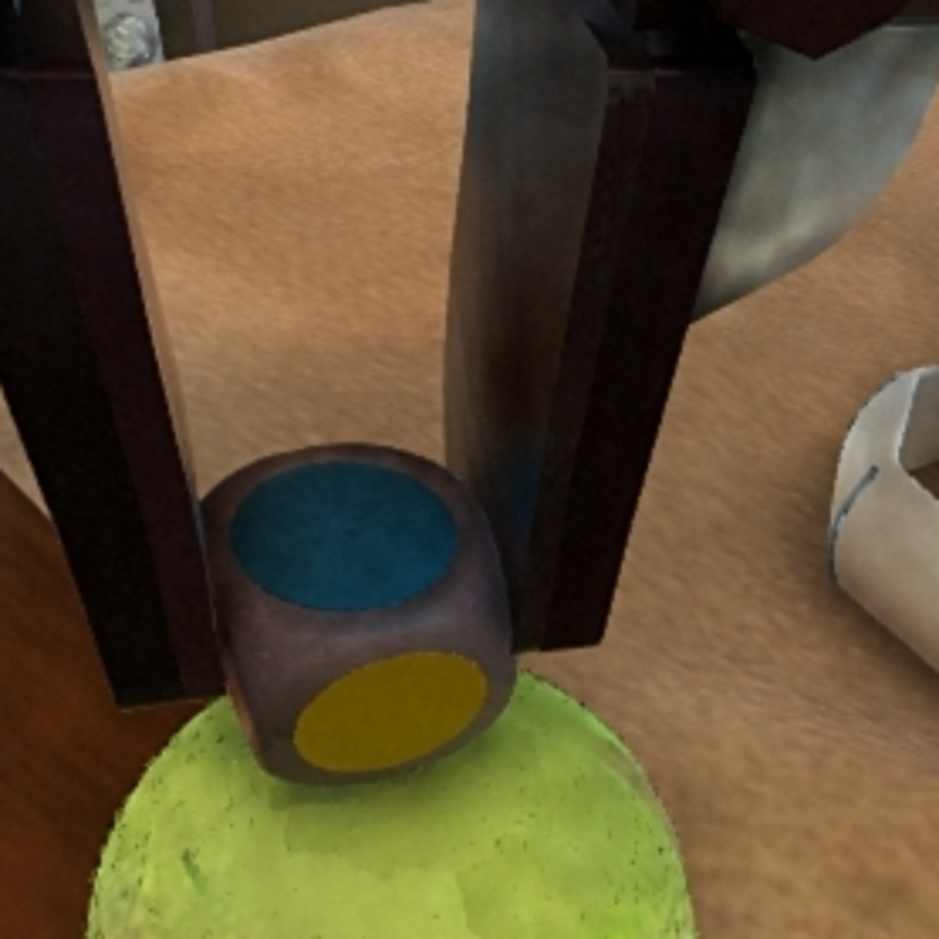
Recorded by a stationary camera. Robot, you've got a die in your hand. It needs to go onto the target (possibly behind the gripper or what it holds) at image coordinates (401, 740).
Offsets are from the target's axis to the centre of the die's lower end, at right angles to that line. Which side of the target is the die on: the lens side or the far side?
the far side

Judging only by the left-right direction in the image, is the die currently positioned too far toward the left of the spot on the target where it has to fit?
Yes

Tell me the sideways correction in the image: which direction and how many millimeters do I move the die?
Right, 3.8 mm

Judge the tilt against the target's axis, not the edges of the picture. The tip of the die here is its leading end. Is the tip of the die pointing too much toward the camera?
No
